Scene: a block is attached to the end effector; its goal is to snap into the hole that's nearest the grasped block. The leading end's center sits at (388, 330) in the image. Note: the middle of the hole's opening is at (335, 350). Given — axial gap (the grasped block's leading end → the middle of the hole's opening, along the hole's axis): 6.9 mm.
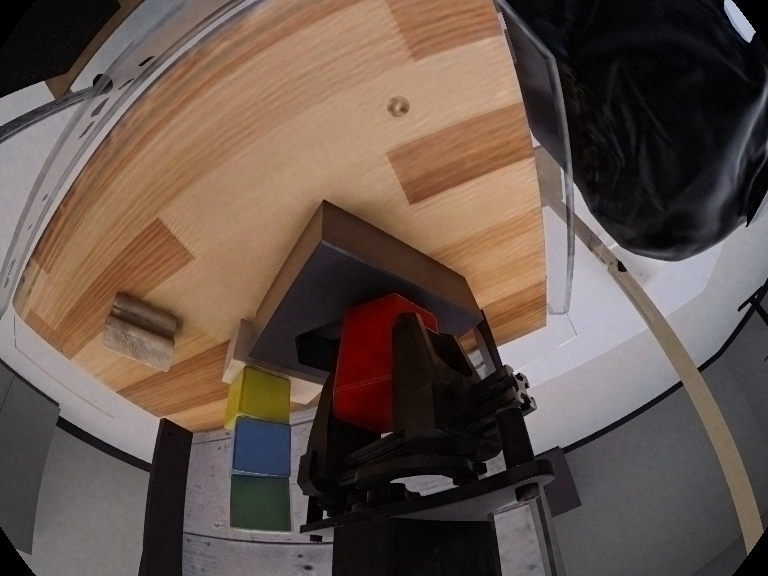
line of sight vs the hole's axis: 54 degrees

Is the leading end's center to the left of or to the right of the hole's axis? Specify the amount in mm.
right, 25.2 mm

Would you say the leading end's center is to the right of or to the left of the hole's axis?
right
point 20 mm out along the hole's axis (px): (337, 384)

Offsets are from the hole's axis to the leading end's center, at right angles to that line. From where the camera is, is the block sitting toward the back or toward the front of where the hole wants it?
front

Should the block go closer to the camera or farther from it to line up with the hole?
Farther

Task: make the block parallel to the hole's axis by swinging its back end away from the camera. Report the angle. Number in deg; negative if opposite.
5
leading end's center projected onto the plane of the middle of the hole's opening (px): (386, 318)
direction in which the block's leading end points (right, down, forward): [0.01, -0.61, 0.79]
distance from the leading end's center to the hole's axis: 32.4 mm
